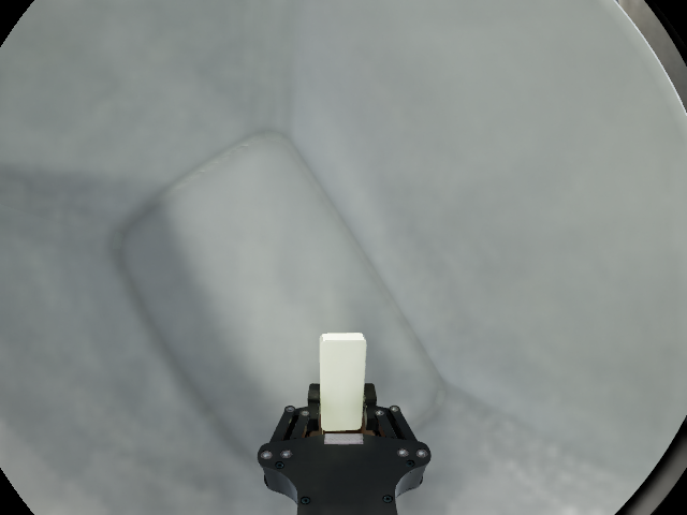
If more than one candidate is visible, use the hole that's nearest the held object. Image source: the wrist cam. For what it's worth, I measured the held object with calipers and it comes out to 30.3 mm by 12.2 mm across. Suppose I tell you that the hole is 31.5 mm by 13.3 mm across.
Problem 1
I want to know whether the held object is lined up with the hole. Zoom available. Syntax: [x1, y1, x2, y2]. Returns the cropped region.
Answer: [280, 330, 430, 480]
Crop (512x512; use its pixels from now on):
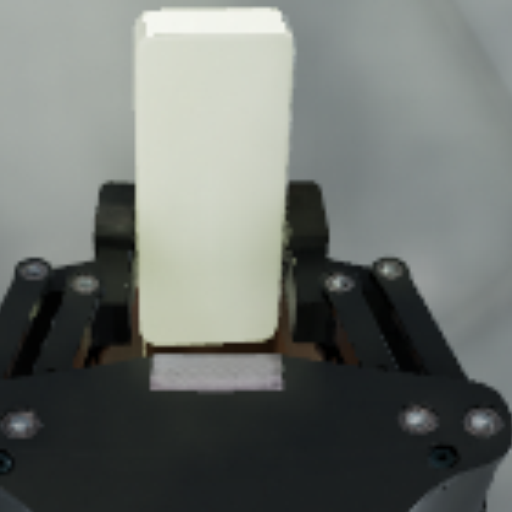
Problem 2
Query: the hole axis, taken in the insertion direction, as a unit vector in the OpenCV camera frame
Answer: [0.00, 0.96, 0.27]
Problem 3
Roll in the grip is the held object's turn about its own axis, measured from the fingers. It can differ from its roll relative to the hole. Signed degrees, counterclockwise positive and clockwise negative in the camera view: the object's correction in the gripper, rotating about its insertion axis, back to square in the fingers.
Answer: -3°
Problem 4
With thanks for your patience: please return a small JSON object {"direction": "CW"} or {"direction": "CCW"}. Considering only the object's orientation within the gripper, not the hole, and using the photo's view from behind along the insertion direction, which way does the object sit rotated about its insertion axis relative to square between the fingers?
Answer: {"direction": "CCW"}
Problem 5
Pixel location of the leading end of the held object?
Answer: (207, 329)
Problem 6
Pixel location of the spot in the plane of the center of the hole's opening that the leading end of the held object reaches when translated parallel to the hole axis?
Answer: (207, 339)
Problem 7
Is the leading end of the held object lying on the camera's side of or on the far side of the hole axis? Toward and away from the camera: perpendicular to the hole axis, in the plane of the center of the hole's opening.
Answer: Far side
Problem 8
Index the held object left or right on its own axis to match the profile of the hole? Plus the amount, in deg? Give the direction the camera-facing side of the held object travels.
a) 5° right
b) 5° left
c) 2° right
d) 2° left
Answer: a
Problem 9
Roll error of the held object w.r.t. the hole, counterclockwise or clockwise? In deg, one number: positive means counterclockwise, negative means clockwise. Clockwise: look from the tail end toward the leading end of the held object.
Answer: -5
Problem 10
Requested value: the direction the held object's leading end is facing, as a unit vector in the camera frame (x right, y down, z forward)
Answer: [-0.02, 0.99, 0.13]
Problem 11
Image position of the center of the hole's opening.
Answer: (214, 348)
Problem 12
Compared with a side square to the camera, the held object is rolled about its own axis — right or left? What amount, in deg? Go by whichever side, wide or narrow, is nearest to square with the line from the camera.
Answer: 5° right
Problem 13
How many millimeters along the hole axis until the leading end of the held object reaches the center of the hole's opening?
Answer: 3.7 mm
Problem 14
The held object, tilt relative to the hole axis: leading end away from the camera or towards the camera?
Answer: Towards
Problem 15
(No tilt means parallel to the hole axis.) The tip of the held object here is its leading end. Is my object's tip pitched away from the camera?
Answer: No.
